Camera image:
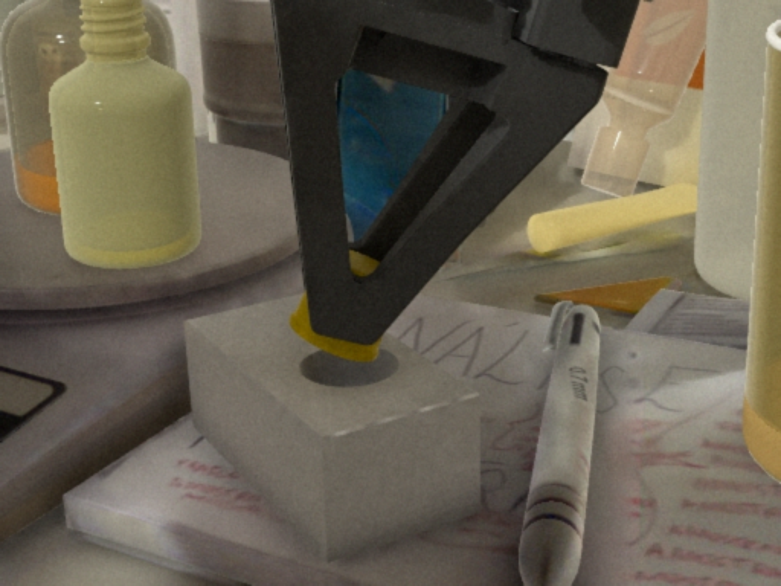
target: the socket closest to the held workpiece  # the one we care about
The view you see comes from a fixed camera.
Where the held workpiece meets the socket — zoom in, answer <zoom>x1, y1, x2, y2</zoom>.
<zoom>200, 250, 400, 450</zoom>
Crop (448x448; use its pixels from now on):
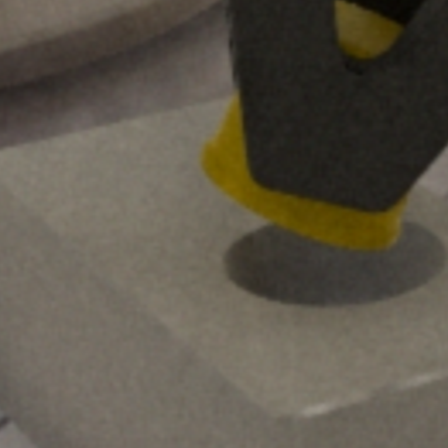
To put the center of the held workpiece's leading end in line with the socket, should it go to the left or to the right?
Right
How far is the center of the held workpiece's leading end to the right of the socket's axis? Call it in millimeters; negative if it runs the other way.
-3.5
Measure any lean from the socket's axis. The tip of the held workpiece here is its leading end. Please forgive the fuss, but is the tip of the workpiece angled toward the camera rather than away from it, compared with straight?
Yes
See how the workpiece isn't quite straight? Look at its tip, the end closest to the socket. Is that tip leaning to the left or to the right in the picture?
Left
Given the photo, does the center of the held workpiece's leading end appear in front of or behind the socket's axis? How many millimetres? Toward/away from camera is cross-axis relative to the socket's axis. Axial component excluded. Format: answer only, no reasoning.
In front, 0.8 mm
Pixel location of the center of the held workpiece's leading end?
(298, 198)
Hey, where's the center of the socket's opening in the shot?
(335, 257)
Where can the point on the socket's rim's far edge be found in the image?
(332, 212)
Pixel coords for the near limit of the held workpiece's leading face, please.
(302, 235)
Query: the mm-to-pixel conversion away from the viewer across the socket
4.0
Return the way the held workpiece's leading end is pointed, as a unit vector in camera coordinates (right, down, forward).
[-0.39, 0.88, 0.25]
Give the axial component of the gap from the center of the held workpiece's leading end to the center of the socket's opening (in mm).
7.2 mm
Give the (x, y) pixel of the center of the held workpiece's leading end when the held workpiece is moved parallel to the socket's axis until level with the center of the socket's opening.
(301, 262)
